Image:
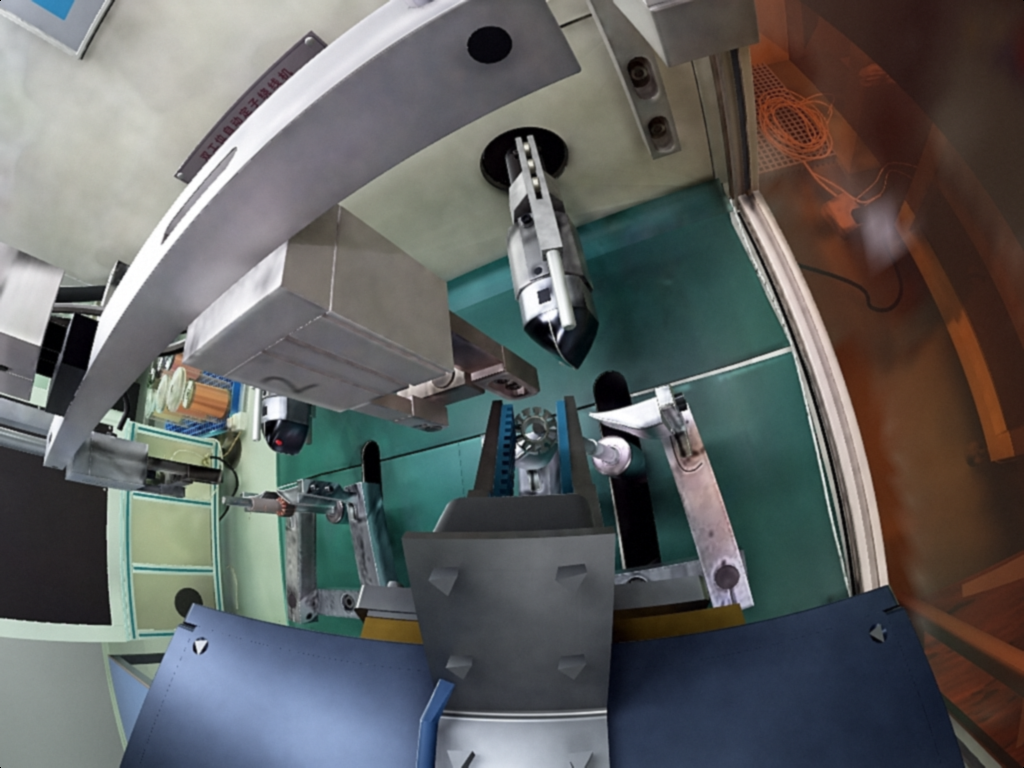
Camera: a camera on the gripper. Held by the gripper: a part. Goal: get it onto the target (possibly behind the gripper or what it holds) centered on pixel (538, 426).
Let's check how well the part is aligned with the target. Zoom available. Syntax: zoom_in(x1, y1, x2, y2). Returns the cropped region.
zoom_in(490, 390, 590, 490)
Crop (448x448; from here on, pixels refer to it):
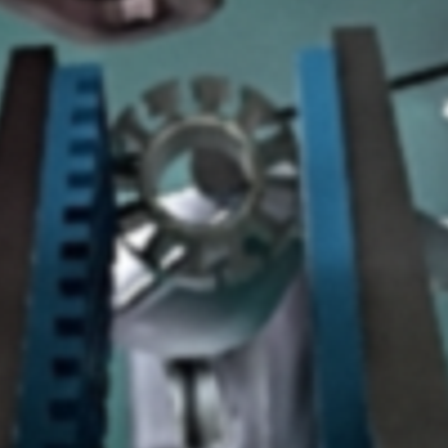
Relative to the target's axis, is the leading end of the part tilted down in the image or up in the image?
down
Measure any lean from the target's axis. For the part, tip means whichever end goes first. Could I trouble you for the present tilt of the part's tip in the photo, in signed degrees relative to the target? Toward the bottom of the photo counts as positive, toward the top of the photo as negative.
+7°
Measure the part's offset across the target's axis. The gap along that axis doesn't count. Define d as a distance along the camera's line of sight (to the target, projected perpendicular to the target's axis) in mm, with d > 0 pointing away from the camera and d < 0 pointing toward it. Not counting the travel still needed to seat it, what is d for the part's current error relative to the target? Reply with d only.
-2.2
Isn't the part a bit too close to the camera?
Yes
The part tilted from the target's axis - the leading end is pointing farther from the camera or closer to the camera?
farther
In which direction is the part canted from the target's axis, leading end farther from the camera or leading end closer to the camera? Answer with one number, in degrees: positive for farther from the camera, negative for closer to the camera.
21
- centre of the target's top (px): (219, 162)
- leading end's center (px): (204, 193)
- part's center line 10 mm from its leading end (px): (201, 177)
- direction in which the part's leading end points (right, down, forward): [0.08, 0.25, 0.96]
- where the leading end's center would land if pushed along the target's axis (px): (227, 201)
